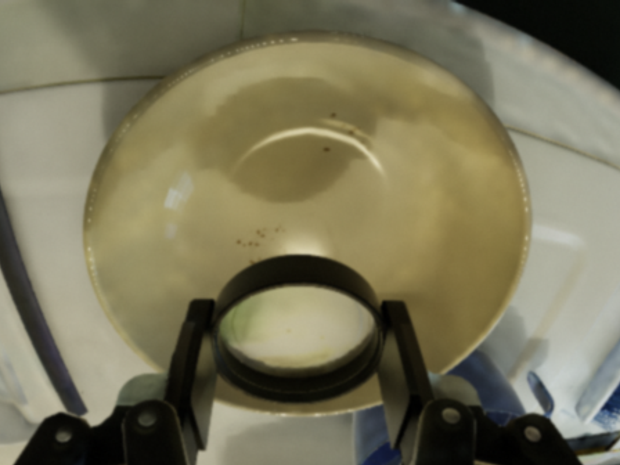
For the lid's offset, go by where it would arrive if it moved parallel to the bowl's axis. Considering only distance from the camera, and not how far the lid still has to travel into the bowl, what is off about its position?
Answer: It is too far from the camera
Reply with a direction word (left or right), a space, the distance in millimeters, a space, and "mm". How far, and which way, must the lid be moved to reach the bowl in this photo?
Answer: right 5.8 mm
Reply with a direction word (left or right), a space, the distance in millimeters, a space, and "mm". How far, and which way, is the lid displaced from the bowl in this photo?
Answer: left 5.8 mm
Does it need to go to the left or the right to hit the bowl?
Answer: right
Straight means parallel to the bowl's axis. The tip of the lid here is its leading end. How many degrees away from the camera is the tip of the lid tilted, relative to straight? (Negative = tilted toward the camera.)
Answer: -2°
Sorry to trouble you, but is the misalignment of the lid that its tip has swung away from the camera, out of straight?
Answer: No
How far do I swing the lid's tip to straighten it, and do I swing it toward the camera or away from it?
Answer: 2°, away from the camera
